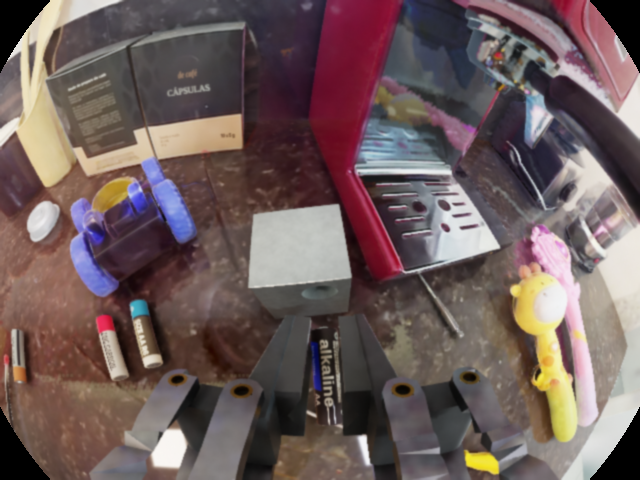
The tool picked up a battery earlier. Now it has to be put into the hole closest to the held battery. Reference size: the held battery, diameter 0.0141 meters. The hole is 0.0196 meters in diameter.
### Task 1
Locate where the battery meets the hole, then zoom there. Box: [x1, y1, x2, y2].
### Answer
[230, 270, 400, 440]
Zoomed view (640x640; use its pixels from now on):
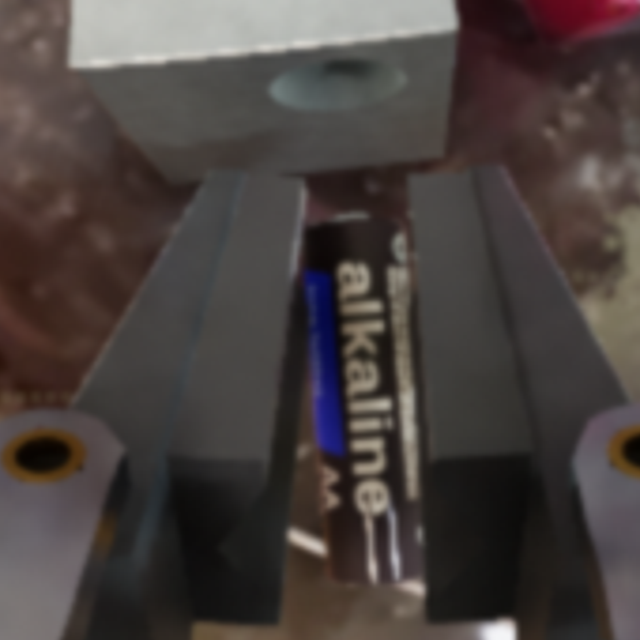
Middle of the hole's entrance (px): (337, 86)
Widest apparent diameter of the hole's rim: 135 px
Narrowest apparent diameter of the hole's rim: 49 px
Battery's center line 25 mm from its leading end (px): (366, 396)
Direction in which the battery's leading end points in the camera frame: [-0.08, -0.87, 0.49]
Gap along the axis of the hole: 2.0 cm
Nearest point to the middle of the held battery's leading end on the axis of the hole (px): (350, 217)
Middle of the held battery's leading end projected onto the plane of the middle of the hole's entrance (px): (338, 85)

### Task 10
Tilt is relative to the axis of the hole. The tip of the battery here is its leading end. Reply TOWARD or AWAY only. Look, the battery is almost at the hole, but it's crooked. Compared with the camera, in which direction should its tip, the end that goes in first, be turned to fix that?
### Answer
AWAY

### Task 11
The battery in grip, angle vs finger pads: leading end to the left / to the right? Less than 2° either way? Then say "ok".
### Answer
Left

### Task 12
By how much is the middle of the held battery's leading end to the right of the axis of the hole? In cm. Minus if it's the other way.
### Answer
0.0
